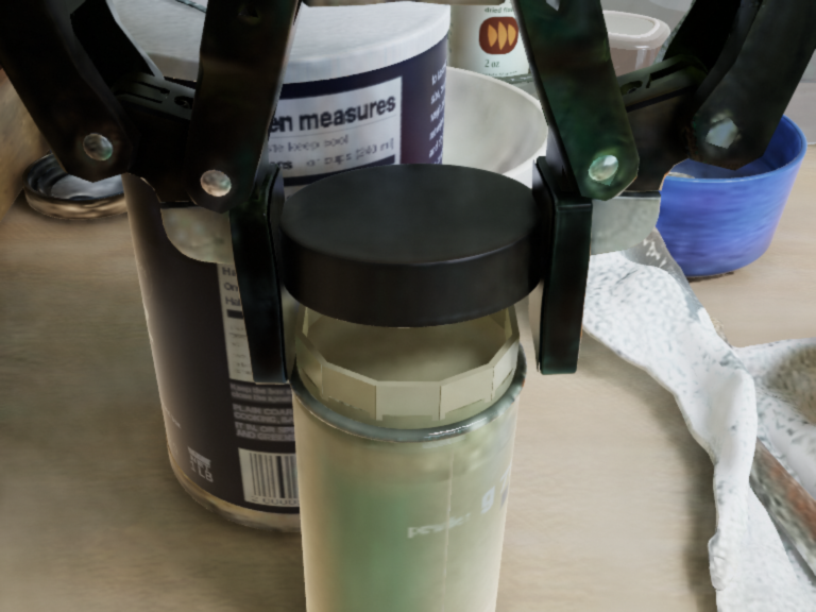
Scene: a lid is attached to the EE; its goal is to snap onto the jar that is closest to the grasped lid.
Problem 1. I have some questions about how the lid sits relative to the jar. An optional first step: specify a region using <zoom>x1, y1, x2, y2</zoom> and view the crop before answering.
<zoom>190, 90, 560, 460</zoom>
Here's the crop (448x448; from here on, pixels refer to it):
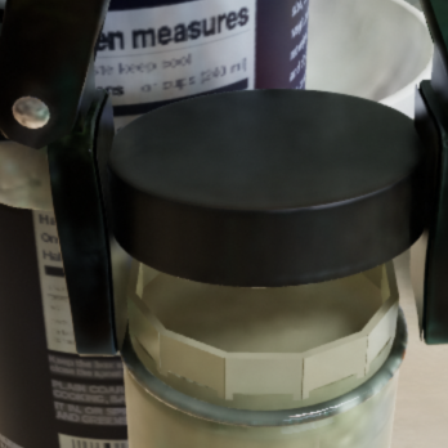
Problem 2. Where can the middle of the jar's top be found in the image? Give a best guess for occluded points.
(261, 274)
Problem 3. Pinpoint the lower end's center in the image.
(269, 211)
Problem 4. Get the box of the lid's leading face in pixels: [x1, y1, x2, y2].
[110, 151, 428, 288]
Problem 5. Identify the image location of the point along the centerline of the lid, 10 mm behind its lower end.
(267, 152)
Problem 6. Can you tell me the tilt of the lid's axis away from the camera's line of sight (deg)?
65
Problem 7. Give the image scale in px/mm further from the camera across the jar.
3.5
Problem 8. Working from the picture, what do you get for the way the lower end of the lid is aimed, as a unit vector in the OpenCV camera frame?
[0.03, 0.88, 0.46]
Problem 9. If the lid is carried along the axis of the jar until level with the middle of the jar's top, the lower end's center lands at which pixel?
(268, 265)
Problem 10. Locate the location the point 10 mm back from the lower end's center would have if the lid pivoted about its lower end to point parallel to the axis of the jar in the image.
(271, 155)
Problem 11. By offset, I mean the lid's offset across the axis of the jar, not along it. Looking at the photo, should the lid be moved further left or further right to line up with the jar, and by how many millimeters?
Further left, 1.0 mm
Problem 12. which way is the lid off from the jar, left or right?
right
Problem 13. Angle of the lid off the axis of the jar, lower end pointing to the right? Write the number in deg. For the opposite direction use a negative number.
3
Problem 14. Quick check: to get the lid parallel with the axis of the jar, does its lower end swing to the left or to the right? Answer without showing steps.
Left
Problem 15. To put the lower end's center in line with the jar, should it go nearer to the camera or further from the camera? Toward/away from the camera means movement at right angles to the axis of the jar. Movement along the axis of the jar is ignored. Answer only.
Nearer
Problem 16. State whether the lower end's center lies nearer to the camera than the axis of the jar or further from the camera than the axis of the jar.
Further
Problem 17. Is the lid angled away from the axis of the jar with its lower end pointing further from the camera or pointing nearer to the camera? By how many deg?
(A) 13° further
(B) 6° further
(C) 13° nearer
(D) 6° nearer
D
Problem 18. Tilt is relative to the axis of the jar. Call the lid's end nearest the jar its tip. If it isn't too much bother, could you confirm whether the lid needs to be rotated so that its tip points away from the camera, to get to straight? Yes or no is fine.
Yes
